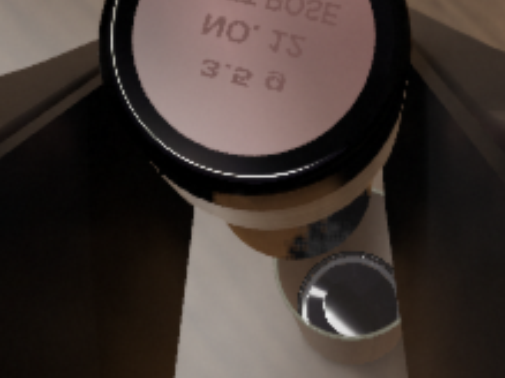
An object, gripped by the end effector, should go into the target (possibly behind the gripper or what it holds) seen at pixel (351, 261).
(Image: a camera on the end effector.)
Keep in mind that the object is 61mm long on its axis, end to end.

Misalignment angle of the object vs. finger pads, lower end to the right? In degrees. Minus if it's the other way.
0

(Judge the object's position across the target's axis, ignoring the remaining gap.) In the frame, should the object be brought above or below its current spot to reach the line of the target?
Below

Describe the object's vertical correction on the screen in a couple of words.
Move it down

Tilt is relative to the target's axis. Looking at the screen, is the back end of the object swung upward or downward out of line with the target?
downward

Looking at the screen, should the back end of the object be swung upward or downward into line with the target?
upward

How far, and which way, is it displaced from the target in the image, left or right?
6 mm left

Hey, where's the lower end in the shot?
(293,182)

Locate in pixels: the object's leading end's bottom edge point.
(293,260)

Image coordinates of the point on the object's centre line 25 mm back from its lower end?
(282,139)

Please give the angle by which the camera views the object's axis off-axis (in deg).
8

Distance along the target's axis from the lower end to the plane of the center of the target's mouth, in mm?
Hard to tell from nearly end-on: probably 14 to 32 mm. A look from the side would help.

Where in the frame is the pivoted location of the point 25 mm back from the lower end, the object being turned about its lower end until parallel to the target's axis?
(280,126)

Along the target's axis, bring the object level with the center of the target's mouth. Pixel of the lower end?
(304,226)

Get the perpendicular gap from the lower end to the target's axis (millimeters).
7
